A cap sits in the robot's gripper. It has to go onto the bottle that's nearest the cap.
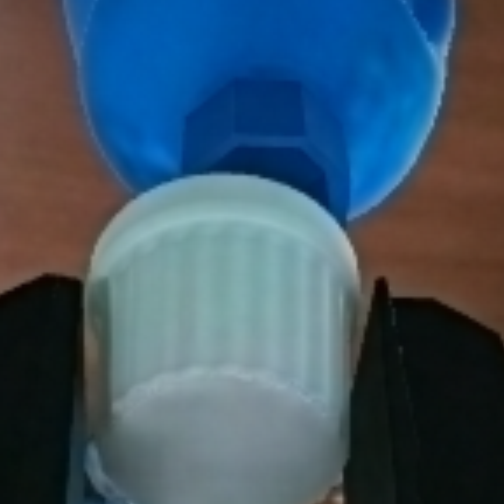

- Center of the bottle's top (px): (264, 207)
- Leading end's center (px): (223, 278)
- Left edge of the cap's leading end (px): (91, 278)
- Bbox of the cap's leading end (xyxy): [91, 168, 356, 372]
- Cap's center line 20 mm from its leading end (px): (222, 428)
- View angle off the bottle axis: 36°

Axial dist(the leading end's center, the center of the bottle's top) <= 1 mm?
No
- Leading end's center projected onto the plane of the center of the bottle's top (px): (225, 174)

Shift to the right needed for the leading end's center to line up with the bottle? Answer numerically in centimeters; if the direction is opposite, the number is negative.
0.4

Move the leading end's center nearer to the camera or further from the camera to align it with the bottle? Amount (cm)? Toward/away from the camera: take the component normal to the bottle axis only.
Further, 0.5 cm
